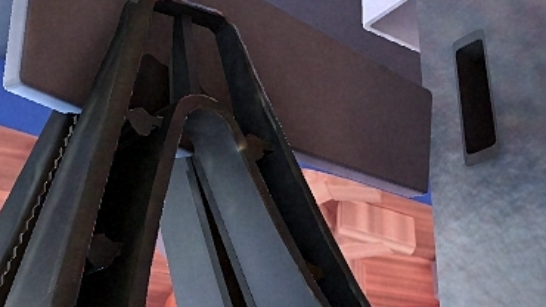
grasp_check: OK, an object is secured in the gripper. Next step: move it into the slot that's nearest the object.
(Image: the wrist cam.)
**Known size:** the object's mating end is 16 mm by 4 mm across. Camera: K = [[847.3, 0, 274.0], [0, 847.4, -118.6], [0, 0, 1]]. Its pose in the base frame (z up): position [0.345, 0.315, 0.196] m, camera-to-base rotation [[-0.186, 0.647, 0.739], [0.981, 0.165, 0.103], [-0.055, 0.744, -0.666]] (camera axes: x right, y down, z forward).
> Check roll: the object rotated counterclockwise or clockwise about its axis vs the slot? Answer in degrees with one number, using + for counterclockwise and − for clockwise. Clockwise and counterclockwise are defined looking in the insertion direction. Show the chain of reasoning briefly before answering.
Across its leading end, its midline runs from [419, 198] to [424, 93]
Matched to the slot, that would run from [426, 197] to [417, 95]
So it's rolled about 9° clockwise
Answer: -9
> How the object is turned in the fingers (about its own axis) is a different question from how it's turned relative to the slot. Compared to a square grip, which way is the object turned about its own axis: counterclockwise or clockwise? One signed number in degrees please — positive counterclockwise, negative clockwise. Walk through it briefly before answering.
Across its leading end, its midline runs from [419, 198] to [424, 93]
Square in the fingers, that would run from [427, 196] to [417, 95]
So it's rolled about 10° clockwise
Answer: -10
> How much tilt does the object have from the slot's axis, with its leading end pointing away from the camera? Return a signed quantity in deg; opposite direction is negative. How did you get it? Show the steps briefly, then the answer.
If it were straight, the object would be seen about 47° from end-on
It's seen about 44° from end-on
Its back end leans 47 - 44 = 3° closer to the camera, so its leading end points farther from the camera
Answer: 3
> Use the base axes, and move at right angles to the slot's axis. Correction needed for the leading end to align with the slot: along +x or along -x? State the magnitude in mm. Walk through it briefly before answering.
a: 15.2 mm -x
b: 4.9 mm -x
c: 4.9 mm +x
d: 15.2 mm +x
Move down in the image ≈ -9.8 mm, along [0.54, -0.29, 0.79]
Move farther from the camera ≈ 0.5 mm, along [0.69, -0.38, -0.61]
x: -9.8 × 0.54 + 0.5 × 0.69 = -4.9 mm
Answer: b
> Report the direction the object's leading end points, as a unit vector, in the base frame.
[0.52, 0.85, -0.02]
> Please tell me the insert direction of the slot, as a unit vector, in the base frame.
[0.48, 0.88, 0.00]
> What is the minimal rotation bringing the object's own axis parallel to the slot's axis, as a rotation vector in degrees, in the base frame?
[1, -1, 3]
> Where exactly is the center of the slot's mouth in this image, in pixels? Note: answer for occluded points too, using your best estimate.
[474, 94]
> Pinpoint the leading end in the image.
[422, 144]
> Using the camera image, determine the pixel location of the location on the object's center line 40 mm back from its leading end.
[205, 41]
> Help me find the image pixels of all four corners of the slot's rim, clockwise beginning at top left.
[455, 50], [482, 37], [496, 144], [466, 156]
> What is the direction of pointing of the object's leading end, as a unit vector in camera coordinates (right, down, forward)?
[0.74, 0.46, 0.49]
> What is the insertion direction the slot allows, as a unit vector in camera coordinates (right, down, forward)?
[0.77, 0.46, 0.45]
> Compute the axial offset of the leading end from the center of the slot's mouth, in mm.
6.0 mm
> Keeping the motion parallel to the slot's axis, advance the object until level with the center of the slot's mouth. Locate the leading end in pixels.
[450, 157]
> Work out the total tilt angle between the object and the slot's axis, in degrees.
3 deg
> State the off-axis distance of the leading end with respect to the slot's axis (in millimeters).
9.8 mm
